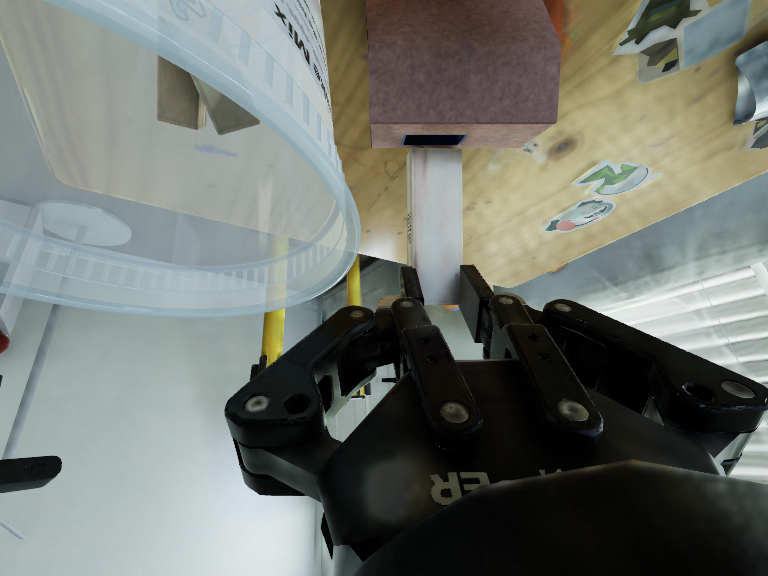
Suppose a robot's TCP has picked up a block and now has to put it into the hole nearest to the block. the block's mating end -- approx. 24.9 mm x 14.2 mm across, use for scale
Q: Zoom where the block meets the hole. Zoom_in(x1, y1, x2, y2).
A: zoom_in(320, 80, 560, 320)
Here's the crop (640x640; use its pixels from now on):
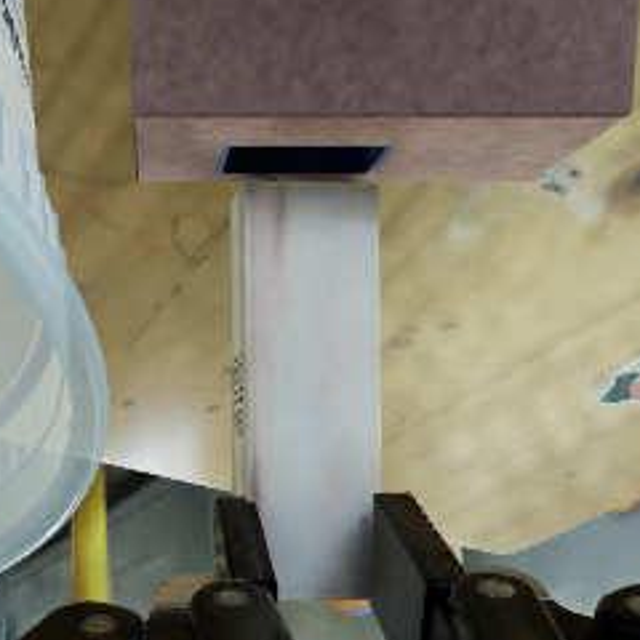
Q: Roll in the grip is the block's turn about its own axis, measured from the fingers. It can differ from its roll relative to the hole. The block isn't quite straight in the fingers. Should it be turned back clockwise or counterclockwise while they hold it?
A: It should be turned back counterclockwise, 7 degrees.
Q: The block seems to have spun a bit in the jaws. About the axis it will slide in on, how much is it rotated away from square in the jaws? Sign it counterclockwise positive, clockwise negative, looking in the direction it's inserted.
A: -7°
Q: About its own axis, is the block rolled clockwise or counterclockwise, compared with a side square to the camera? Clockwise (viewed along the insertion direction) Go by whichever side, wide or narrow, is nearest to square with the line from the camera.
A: clockwise
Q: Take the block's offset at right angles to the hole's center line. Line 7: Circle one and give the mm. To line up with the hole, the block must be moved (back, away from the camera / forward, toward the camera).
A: Forward, toward the camera, 8.4 mm
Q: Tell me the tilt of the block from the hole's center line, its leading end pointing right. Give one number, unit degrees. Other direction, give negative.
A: -1
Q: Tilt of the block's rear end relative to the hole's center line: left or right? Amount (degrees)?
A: 1° right
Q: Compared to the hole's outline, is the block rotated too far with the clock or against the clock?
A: with
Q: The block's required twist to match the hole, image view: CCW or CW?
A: CCW
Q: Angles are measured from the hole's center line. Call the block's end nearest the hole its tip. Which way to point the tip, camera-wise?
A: Toward the camera.
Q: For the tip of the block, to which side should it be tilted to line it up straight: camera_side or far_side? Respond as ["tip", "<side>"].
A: ["tip", "camera_side"]
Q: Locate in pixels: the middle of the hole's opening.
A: (301, 160)
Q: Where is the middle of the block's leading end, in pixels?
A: (301, 193)
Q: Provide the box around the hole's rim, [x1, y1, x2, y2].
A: [222, 146, 388, 173]
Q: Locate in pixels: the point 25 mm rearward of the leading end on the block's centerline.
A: (303, 330)
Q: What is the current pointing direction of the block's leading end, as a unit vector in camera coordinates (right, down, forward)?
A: [-0.02, -1.00, -0.05]
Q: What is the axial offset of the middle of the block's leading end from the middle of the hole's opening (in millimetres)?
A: 3.4
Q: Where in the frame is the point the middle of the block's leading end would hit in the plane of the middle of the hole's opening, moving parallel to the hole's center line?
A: (302, 174)
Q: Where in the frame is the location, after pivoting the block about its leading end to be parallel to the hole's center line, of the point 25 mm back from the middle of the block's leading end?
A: (299, 332)
